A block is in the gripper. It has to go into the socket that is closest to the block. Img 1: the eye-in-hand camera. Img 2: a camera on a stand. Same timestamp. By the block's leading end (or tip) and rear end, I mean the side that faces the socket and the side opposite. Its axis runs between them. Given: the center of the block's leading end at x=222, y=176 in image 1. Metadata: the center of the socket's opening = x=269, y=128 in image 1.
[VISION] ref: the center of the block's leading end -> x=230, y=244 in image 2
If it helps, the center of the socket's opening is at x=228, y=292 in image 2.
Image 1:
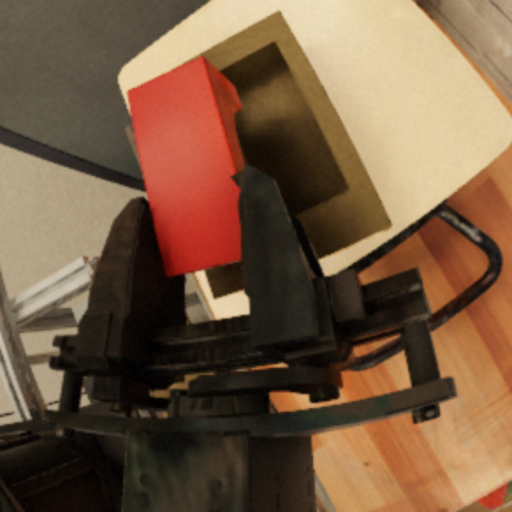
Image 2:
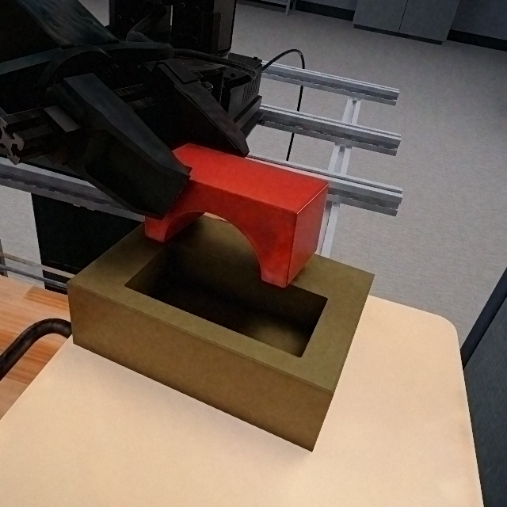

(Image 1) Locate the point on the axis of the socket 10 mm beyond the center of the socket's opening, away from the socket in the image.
x=262, y=120
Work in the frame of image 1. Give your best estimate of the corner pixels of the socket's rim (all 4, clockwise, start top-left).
x=203, y=79, x=274, y=40, x=349, y=189, x=261, y=230
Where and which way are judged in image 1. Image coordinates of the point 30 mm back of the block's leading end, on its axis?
x=184, y=164
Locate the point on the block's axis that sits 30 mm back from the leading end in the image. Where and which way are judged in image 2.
x=234, y=172
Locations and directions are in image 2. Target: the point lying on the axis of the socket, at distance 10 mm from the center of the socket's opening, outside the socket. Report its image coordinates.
x=232, y=269
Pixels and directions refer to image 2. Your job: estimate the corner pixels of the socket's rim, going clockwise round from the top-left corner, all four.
x=123, y=285, x=172, y=240, x=328, y=298, x=301, y=358
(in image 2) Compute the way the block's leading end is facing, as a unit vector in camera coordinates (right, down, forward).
[-0.07, 0.83, 0.55]
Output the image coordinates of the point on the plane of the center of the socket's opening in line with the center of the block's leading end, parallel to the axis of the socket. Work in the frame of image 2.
x=229, y=252
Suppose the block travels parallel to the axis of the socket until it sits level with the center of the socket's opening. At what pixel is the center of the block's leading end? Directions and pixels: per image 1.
x=226, y=178
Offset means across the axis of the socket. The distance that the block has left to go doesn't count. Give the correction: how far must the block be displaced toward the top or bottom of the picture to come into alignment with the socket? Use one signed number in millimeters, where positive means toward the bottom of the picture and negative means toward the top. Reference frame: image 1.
-16.7 mm
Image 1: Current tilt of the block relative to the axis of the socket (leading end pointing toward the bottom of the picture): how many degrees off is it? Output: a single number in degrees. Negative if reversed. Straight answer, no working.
-4.4
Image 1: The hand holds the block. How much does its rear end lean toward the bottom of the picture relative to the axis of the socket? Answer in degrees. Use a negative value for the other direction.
4.4
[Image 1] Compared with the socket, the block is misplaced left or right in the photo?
Left
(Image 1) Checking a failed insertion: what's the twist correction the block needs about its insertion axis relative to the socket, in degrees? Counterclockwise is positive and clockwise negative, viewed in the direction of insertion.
6.0°
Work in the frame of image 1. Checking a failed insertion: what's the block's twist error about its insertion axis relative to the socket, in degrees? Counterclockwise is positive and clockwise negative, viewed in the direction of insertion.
-6.0°
